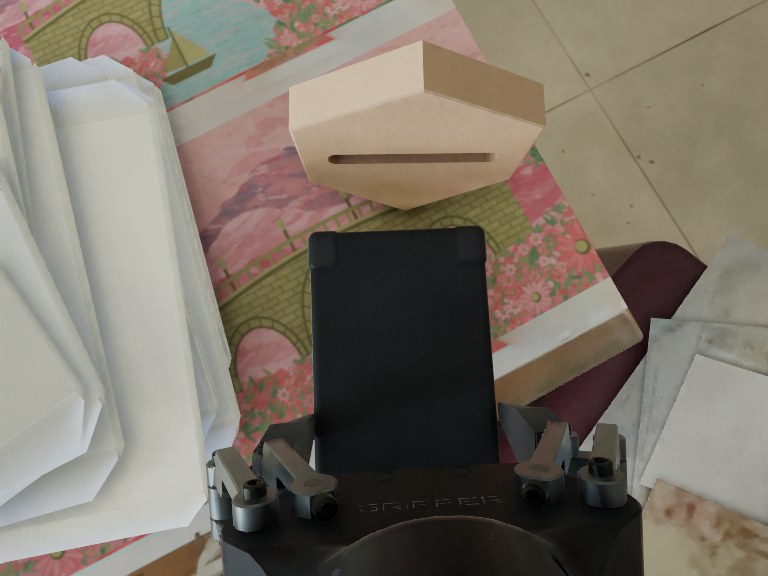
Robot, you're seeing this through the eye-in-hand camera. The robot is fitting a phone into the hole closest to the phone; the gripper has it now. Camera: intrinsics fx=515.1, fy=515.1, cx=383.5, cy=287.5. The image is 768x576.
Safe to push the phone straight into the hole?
No. Move the phone 8.8 mm to the right and 6.4 mm further from the camera. Then guide it straight in.
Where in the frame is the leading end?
[395, 228]
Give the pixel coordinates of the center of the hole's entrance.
[413, 158]
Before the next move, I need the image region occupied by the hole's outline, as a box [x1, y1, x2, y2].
[326, 152, 501, 164]
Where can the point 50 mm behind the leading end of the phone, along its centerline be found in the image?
[401, 337]
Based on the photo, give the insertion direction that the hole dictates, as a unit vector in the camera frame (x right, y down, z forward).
[-0.02, -0.99, 0.15]
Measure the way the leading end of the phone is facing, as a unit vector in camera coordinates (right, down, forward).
[-0.05, -0.99, 0.15]
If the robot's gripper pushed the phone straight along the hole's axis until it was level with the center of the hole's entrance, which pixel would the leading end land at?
[394, 153]
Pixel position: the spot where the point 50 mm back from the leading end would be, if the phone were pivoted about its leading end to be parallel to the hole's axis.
[398, 337]
